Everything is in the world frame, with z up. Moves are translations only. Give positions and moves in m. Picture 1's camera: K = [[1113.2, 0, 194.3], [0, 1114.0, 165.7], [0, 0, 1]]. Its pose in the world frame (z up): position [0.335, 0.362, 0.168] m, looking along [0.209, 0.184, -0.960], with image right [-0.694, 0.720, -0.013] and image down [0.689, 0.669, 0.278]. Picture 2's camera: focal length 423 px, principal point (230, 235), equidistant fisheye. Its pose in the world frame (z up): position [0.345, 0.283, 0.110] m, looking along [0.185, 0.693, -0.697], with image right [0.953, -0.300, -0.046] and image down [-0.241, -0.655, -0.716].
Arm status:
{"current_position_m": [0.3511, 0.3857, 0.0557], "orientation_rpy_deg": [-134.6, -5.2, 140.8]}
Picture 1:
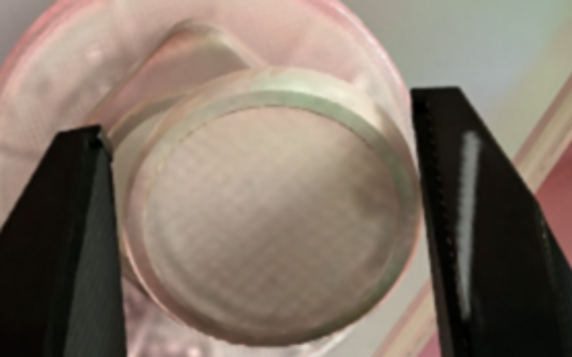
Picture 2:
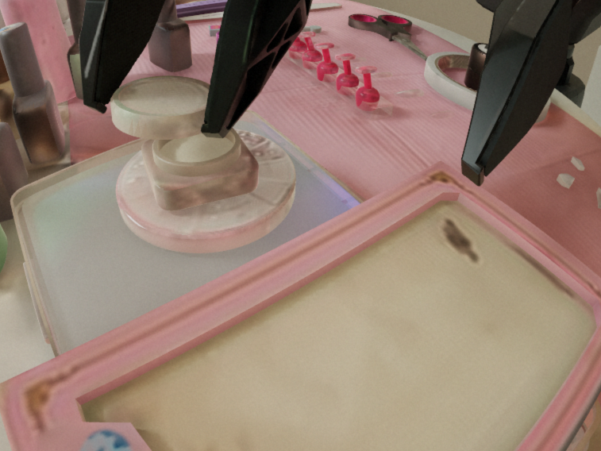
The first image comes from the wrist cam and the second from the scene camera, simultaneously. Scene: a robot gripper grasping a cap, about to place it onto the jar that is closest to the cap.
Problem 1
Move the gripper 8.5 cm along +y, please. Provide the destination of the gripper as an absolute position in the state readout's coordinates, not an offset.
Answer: [0.3511, 0.4707, 0.0557]
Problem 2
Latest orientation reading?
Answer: [-134.6, -5.2, 140.8]
